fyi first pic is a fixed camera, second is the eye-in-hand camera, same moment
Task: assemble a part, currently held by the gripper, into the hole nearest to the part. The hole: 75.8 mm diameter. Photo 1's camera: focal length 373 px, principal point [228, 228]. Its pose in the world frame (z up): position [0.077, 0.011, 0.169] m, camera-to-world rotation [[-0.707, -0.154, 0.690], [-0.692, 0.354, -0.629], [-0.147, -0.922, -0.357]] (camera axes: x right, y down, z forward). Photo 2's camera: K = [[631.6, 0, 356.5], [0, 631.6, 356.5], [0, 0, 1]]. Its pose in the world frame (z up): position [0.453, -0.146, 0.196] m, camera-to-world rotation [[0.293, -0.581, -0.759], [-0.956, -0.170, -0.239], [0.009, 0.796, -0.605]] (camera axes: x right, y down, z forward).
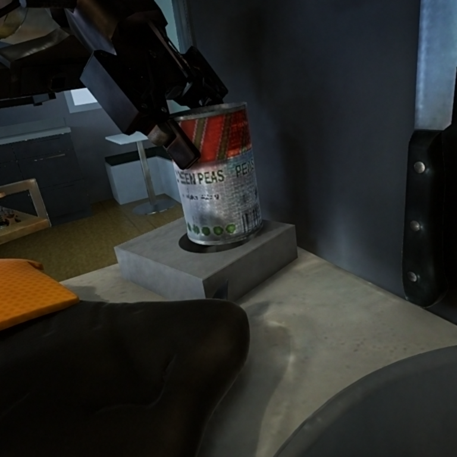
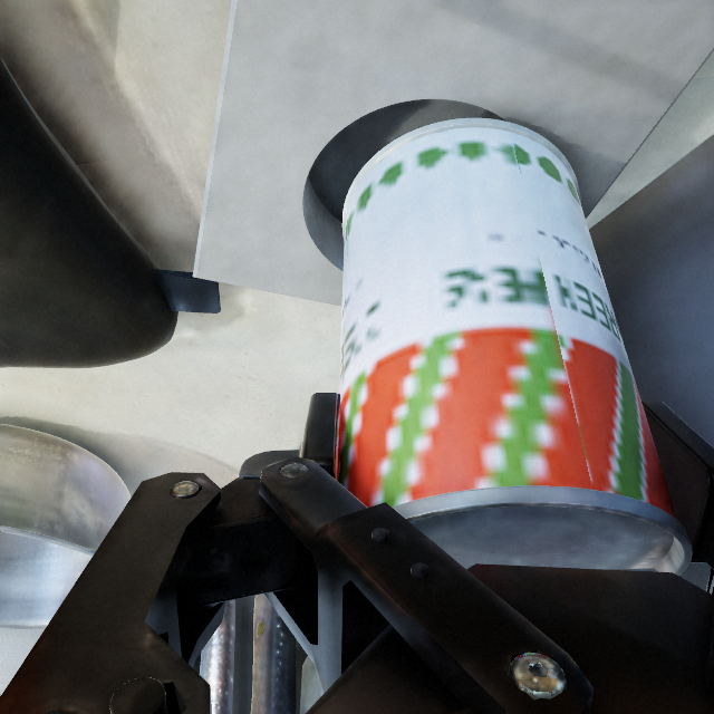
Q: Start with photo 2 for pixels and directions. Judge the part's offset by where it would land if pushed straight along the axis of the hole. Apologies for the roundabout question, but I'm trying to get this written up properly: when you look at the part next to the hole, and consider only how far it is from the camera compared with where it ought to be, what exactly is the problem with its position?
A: It's too far from the camera
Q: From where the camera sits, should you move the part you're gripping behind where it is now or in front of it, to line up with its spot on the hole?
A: In front
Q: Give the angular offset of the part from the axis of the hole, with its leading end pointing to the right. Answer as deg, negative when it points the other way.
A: 1
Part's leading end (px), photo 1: [225, 228]
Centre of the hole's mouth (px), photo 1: [217, 235]
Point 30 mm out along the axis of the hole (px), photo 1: [212, 206]
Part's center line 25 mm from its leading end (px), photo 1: [221, 204]
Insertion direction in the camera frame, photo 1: [0.15, 0.92, 0.36]
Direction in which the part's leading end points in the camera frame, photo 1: [0.16, 0.91, 0.38]
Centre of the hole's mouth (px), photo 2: [421, 208]
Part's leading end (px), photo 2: [458, 222]
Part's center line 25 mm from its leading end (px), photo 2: [465, 278]
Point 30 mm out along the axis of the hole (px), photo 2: [428, 275]
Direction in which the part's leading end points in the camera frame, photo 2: [0.01, -0.80, 0.60]
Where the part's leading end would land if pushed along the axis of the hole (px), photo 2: [457, 215]
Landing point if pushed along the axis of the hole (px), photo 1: [225, 231]
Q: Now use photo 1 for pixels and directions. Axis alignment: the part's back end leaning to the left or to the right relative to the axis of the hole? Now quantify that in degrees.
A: 1° left
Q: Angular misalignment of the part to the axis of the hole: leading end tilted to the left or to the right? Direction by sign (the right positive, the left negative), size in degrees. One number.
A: 1
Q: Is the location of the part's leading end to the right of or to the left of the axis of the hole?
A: Right
